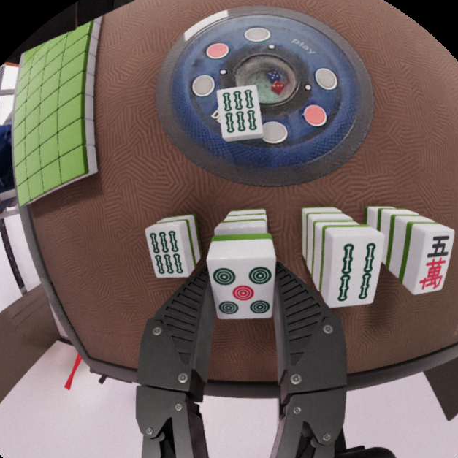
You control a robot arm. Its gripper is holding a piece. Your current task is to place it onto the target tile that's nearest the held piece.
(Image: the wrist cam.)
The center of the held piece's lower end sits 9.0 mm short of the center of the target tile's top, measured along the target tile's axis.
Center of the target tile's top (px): (242, 261)
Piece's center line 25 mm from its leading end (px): (243, 293)
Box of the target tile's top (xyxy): [213, 225, 268, 292]
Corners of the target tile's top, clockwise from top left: (213, 228), (266, 225), (268, 291), (221, 292)
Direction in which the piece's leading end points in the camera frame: [0.06, -0.59, 0.81]
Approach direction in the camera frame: [0.14, -0.38, 0.91]
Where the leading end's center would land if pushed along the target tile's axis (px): (244, 261)
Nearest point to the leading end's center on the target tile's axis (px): (241, 266)
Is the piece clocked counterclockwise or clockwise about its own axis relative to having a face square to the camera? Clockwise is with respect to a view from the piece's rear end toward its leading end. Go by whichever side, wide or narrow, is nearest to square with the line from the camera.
Counterclockwise
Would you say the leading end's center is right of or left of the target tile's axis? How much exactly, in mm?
Right, 1.6 mm
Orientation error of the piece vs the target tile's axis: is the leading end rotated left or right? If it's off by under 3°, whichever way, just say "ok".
Left
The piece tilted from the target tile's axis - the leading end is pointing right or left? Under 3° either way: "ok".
Left
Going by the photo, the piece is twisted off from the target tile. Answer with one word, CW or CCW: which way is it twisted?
CW
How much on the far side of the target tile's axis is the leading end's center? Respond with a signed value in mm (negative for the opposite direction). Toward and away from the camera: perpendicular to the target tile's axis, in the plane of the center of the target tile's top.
-0.5
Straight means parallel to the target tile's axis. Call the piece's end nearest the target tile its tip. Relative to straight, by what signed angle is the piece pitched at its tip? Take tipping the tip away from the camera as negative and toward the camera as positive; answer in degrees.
+12°
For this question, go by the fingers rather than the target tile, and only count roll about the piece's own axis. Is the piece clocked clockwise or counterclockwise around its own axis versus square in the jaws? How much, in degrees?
0°
